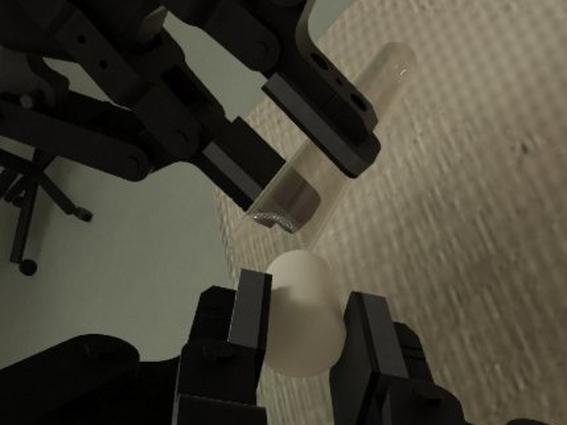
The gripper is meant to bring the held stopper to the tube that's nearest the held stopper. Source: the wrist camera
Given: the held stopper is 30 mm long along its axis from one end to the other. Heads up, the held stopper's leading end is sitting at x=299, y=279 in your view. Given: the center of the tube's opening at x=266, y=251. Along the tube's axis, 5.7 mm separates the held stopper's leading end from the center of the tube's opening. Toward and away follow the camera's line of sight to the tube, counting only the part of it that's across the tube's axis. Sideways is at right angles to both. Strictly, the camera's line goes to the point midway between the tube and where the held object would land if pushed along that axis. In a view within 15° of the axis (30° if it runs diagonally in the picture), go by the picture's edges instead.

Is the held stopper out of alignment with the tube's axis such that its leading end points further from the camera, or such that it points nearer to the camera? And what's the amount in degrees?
10° further

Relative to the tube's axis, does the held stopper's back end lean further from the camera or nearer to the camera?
nearer

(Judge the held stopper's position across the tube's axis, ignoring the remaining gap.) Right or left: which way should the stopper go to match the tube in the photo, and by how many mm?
Left, 10.4 mm

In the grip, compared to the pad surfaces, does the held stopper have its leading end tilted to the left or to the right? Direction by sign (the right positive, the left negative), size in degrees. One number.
0

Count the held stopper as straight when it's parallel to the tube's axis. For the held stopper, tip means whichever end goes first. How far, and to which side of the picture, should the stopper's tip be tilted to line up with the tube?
12° to the right

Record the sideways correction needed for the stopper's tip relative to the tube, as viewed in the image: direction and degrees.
Right, 12°

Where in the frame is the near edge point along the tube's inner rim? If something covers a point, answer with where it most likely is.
x=282, y=224

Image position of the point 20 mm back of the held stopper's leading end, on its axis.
x=299, y=318

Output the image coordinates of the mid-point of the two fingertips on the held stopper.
x=302, y=337

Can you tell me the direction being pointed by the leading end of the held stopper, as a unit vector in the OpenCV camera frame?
[0.08, -0.44, 0.89]

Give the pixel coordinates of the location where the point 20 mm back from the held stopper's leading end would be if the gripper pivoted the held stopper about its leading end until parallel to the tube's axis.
x=275, y=320

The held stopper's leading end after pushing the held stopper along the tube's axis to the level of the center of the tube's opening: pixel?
x=305, y=269

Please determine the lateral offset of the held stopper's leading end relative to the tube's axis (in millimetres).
10.5
